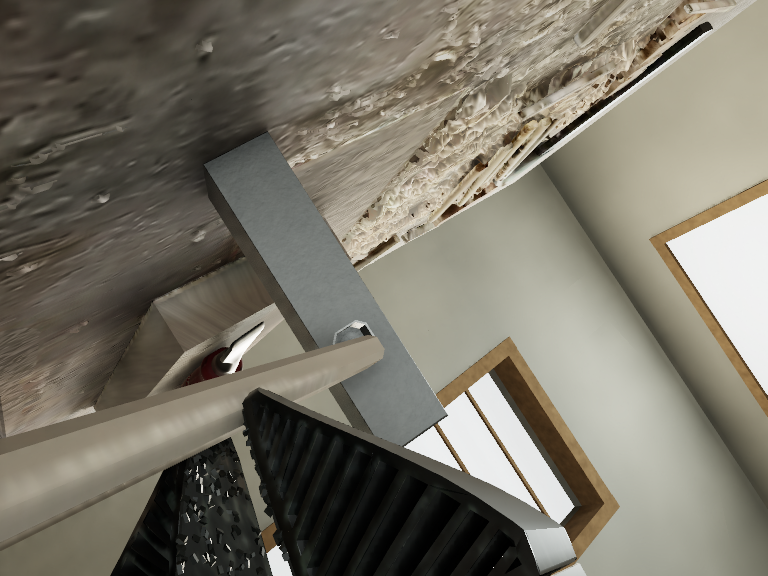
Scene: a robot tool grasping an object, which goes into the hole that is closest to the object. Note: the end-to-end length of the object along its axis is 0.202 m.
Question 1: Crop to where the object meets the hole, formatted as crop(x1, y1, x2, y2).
crop(300, 270, 450, 420)
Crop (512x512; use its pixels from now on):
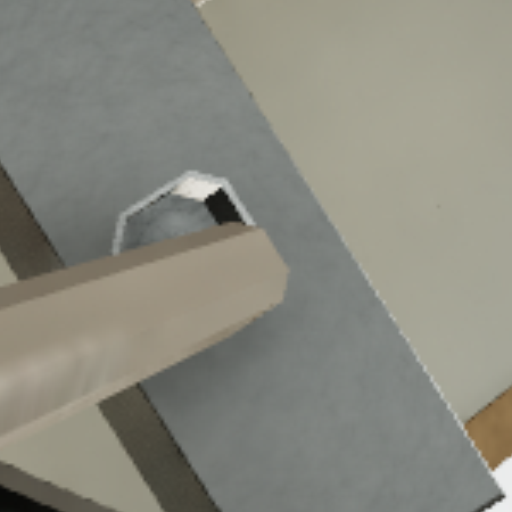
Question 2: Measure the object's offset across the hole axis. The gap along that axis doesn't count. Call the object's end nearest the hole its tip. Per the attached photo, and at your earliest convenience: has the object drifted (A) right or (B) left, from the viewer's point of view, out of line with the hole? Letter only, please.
A
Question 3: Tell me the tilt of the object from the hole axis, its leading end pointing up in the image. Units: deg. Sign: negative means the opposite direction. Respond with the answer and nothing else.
10
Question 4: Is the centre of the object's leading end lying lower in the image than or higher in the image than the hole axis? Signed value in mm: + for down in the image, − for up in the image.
4.8
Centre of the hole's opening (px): (186, 242)
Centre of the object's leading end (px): (229, 279)
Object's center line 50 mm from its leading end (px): (60, 345)
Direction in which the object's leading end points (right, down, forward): [0.21, 0.01, 0.98]
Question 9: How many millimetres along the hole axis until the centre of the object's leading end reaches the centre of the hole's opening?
Hard to tell from nearly end-on: about 0 to 22 mm. A look from the side would settle it.
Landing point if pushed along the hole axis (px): (203, 291)
